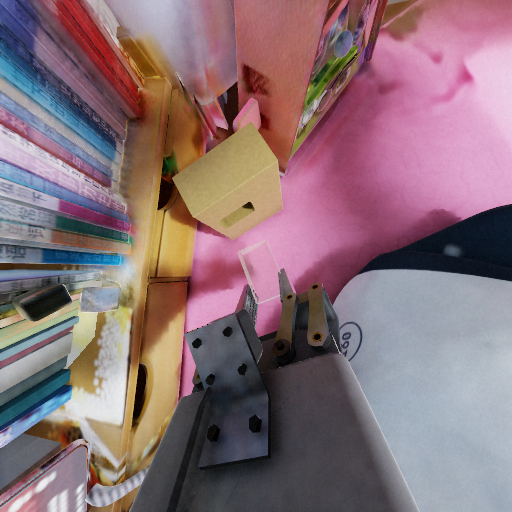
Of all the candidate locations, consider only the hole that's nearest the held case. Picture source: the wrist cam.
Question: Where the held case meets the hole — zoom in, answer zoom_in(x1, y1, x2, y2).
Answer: zoom_in(160, 180, 330, 350)
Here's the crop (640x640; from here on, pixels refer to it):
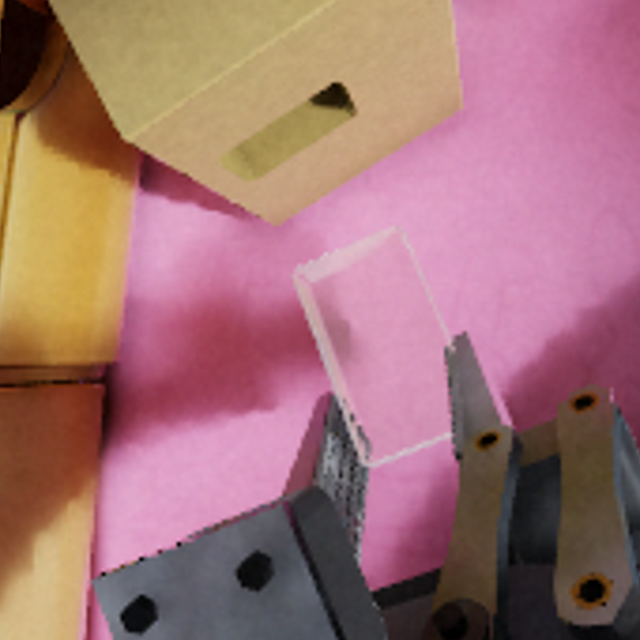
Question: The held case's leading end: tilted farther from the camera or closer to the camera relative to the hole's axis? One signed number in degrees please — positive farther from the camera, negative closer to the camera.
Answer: 6
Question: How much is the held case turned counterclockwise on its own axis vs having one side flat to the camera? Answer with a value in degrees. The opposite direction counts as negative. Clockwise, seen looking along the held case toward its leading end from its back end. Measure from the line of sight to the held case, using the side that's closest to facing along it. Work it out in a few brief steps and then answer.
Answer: Across its leading end, its midline runs from (297, 276) to (403, 229)
Square to the camera, that would run from (295, 274) to (404, 231)
So it's rolled about 5° counterclockwise
=> 5
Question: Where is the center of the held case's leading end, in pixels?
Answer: (350, 253)
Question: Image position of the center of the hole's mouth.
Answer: (291, 135)
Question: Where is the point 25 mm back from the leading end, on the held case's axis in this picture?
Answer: (378, 325)
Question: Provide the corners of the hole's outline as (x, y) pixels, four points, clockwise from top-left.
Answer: (213, 160), (340, 77), (360, 113), (249, 184)
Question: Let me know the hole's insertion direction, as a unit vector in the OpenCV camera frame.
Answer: [-0.50, -0.85, 0.17]
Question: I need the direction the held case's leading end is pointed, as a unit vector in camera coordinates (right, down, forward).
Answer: [-0.36, -0.89, 0.27]
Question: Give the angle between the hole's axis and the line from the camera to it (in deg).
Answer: 66
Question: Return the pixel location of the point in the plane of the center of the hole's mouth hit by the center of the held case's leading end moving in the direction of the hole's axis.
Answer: (298, 164)
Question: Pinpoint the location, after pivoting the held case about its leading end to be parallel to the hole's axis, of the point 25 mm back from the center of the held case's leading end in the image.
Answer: (390, 321)
